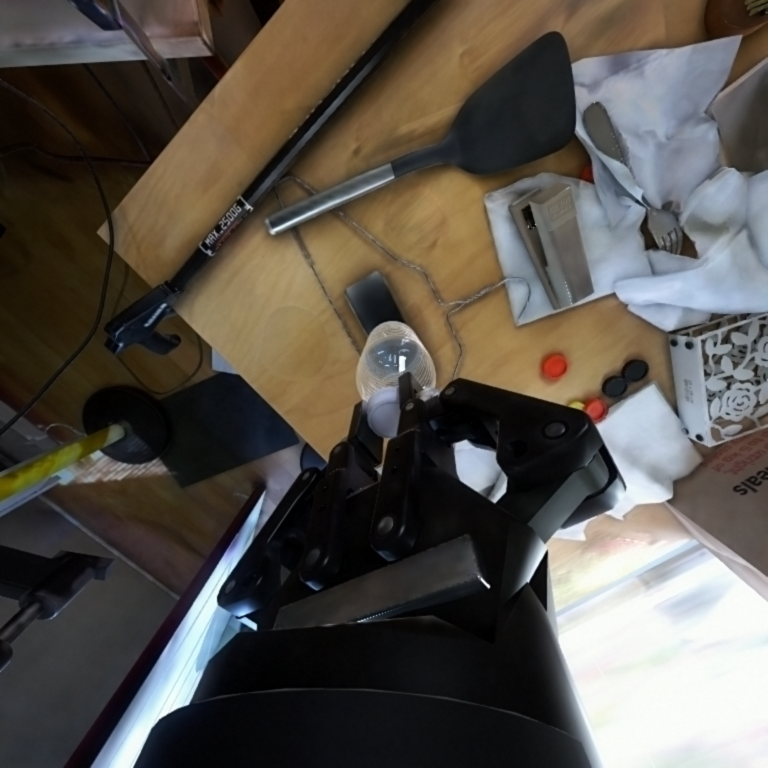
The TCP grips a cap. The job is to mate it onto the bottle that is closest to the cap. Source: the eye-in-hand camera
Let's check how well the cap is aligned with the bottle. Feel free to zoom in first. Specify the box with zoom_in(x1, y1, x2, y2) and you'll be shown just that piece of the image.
zoom_in(330, 360, 440, 470)
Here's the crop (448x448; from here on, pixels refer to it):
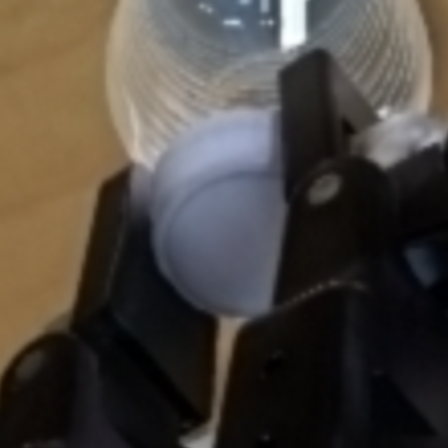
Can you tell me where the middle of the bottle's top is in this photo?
(274, 134)
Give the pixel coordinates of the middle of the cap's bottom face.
(250, 194)
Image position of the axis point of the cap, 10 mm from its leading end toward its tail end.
(253, 238)
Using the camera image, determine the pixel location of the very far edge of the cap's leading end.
(256, 274)
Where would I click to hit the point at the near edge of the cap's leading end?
(244, 107)
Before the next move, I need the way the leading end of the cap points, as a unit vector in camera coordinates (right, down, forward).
[-0.01, -0.50, 0.86]
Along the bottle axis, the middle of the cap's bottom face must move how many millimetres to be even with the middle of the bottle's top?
28 mm
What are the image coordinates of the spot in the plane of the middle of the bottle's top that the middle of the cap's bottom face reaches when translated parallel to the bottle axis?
(248, 130)
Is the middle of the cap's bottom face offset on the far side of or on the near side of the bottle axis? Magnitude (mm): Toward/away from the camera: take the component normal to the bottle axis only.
1 mm to the near side
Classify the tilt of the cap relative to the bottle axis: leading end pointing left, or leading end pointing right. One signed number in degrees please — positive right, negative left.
0
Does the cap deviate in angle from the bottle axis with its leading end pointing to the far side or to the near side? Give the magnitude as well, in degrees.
14° to the near side
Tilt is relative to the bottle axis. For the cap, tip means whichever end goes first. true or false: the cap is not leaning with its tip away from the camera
true
